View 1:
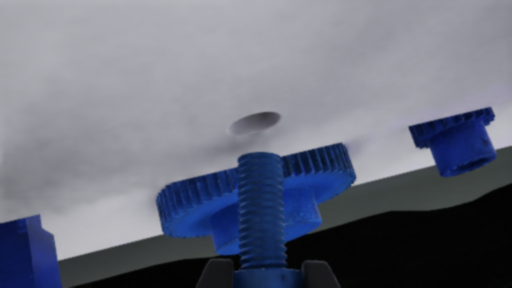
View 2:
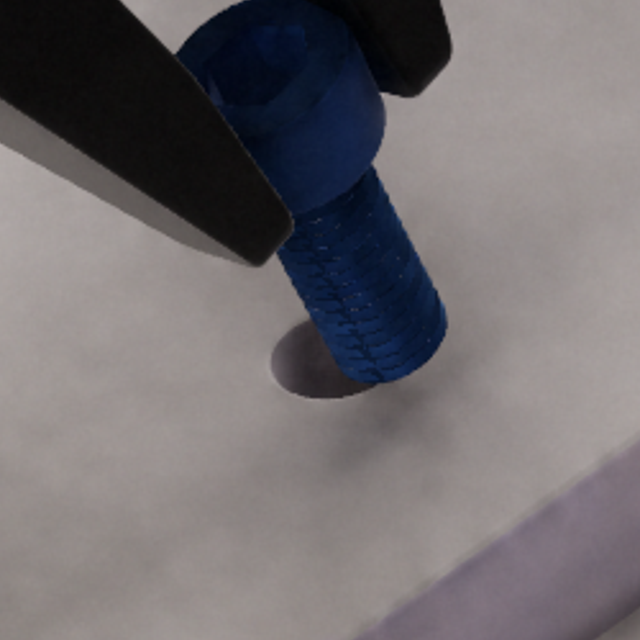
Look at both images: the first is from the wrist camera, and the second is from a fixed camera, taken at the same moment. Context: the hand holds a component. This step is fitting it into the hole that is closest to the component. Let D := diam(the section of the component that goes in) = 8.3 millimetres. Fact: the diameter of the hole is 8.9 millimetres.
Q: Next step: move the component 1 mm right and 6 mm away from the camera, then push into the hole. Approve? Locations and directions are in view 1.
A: No. That move goes the wrong way. Swing the component's tail end 14 degrees right and 2 degrees away from the camera, pivoting on its leading end. Move the component 1 mm right and 6 mm toward the camera. Then guide it straight in.
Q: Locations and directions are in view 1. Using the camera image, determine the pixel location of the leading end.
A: (260, 159)
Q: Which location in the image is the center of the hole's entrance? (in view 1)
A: (254, 125)
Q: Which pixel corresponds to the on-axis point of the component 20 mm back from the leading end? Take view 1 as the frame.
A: (264, 272)
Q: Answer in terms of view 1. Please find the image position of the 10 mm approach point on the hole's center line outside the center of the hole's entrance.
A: (270, 179)
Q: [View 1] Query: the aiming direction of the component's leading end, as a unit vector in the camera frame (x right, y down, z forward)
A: [-0.03, -0.94, 0.33]
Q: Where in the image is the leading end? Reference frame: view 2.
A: (392, 339)
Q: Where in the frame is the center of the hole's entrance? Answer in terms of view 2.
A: (336, 353)
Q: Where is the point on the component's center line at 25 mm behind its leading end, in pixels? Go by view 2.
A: (268, 95)
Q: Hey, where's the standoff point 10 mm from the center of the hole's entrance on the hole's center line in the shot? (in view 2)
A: (313, 239)
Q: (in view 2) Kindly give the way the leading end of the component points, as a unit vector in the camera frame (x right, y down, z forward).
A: [0.37, 0.64, 0.67]
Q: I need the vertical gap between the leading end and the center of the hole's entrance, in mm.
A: 4 mm
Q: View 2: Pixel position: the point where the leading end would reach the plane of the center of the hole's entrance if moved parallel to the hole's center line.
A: (401, 387)
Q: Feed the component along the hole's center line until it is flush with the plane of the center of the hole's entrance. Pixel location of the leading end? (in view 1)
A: (253, 137)
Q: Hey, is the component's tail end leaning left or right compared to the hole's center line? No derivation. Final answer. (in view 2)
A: Left
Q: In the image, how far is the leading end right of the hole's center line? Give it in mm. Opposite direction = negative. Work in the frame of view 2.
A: 4
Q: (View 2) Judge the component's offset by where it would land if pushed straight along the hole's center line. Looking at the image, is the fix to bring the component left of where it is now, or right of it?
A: The fix is to bring it left.
